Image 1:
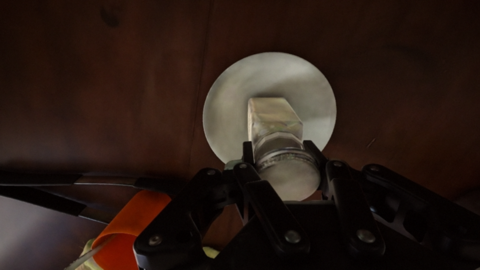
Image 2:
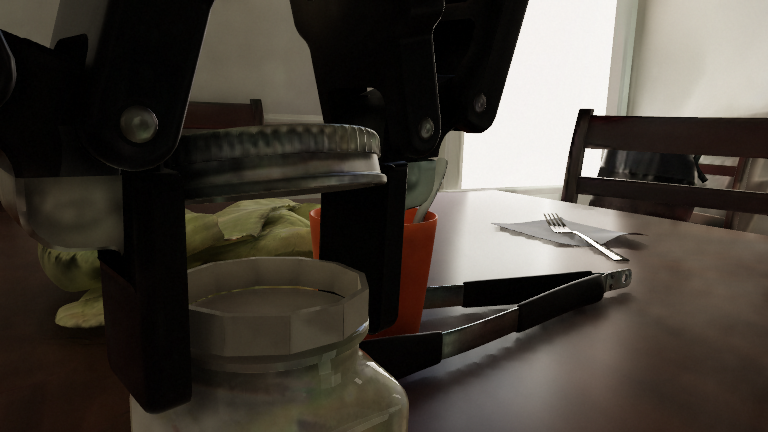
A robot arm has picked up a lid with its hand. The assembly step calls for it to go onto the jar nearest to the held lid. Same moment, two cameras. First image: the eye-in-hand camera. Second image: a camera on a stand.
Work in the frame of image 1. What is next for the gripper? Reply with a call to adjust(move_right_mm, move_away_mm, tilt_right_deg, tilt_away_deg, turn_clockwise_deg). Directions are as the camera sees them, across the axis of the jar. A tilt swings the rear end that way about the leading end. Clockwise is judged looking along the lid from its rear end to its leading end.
adjust(0.3, -0.3, 4, -10, 0)
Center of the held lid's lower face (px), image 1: (284, 172)
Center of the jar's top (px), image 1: (280, 159)
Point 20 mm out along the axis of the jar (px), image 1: (285, 175)
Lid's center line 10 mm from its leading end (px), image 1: (286, 183)
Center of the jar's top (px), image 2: (269, 280)
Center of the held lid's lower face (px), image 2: (269, 196)
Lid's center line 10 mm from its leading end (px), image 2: (263, 143)
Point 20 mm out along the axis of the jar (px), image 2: (269, 176)
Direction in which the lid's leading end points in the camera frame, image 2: [0.09, 1.00, 0.03]
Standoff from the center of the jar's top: 16 mm
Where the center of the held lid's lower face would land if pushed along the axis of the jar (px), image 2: (269, 280)
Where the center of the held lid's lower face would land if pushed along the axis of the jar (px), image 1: (280, 159)
